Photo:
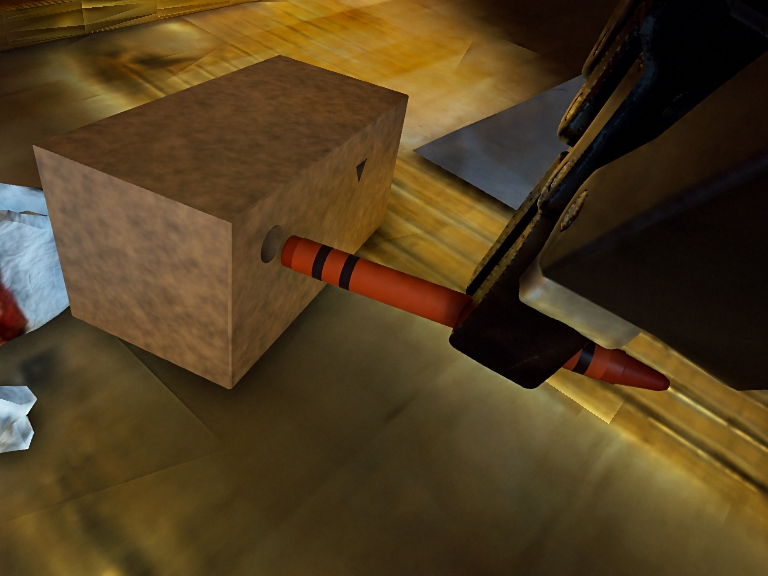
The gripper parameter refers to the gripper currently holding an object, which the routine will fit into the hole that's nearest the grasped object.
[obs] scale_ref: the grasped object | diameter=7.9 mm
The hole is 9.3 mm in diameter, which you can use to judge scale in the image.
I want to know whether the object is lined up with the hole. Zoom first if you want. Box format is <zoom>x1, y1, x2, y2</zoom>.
<zoom>180, 180, 380, 380</zoom>
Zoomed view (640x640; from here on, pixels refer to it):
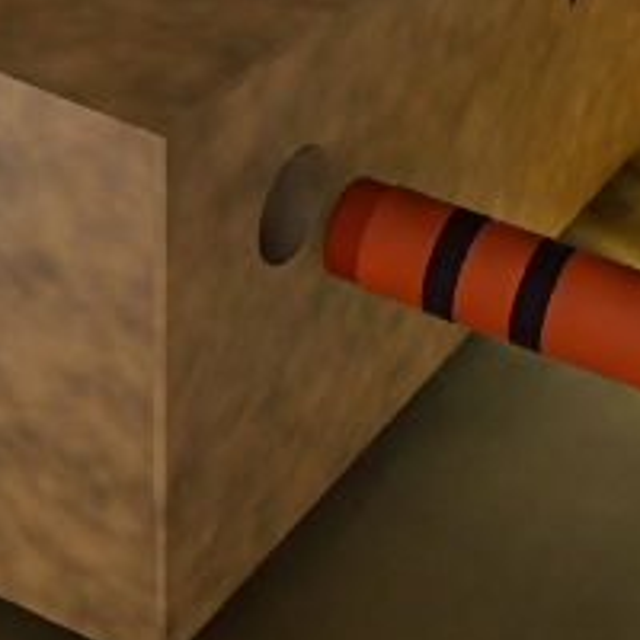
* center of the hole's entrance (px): (294, 205)
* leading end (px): (342, 224)
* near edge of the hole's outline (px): (267, 194)
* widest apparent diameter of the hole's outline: 130 px
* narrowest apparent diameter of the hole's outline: 55 px
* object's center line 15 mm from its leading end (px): (538, 293)
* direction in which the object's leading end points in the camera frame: [-0.93, -0.33, 0.14]
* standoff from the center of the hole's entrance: 4.1 mm
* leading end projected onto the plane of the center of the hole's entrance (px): (292, 204)
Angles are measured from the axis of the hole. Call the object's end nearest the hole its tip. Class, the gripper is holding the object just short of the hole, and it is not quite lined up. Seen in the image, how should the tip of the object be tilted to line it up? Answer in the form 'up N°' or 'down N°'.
up 2°
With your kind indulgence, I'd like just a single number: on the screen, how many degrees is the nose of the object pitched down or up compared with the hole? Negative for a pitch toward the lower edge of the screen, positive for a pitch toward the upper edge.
-2°
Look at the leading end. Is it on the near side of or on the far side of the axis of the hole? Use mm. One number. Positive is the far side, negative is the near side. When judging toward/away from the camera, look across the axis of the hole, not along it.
-0.3
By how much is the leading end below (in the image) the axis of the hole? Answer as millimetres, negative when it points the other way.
0.0
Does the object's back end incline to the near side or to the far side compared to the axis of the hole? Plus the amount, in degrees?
4° to the far side
